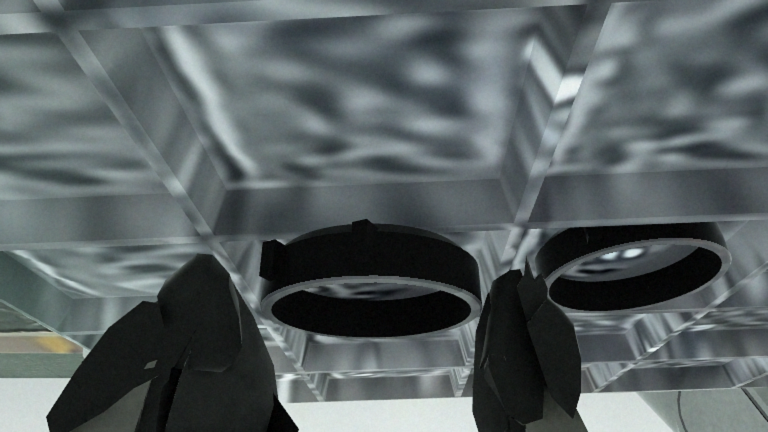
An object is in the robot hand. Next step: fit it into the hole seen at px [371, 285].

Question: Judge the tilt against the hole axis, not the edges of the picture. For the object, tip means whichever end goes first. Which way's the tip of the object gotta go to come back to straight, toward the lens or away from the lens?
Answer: Away

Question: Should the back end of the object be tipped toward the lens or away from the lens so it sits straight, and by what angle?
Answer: Toward the lens, 5°

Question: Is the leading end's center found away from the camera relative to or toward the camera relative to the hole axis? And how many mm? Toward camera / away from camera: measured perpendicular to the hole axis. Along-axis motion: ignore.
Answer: 24.3 mm toward

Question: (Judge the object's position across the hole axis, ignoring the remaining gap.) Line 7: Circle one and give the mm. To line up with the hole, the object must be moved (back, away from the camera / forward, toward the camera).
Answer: Back, away from the camera, 24.3 mm

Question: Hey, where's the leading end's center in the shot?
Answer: (371, 262)

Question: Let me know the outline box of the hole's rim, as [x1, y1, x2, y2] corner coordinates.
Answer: [218, 229, 511, 323]

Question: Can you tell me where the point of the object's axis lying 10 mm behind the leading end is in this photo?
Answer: (371, 305)

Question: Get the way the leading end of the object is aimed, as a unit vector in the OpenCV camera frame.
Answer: [0.00, -0.90, 0.44]

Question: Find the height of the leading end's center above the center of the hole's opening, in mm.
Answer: 5.1

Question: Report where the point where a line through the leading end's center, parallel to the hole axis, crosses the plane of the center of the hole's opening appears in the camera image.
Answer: (371, 242)

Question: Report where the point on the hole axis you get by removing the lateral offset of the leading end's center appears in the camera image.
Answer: (372, 302)
